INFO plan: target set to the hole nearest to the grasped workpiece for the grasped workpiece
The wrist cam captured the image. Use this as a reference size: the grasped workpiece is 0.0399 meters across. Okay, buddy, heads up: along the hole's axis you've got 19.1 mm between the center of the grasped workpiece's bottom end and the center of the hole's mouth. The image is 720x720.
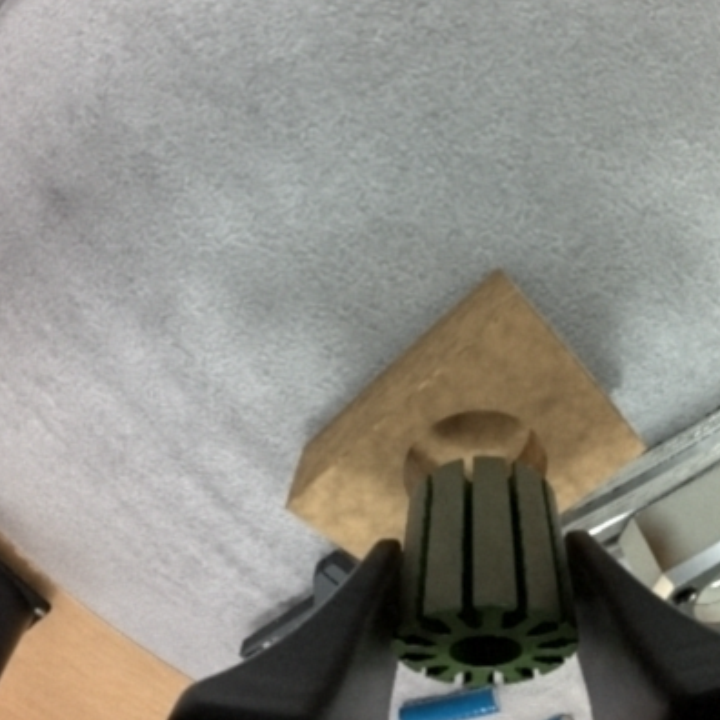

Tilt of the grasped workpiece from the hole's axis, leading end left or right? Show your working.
Leading end at (482, 510)
30 mm back along its center line: (484, 604)
If it were straight, that would be at (499, 596)
The difference has a component of 16.5 px left
At about 4.43 px/mm, that's 16.5 / 4.43 = 3.7 mm
Its tail end leans asin(3.7 / 30) = 7° that way, so its leading end points right
=> Right
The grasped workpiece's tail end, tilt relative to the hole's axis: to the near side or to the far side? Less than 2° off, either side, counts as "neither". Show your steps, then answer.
If it were straight, the grasped workpiece would be seen about 42° from end-on
It's seen about 47° from end-on
Its tail end leans 47 - 42 = 5° to the far side, so its leading end points to the near side
=> Far side
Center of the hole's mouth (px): (476, 474)
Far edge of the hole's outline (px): (486, 526)
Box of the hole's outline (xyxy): [402, 410, 547, 527]
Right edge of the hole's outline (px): (547, 459)
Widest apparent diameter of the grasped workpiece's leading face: 148 px
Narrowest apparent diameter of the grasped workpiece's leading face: 101 px
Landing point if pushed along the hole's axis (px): (474, 469)
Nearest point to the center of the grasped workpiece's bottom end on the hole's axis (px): (484, 515)
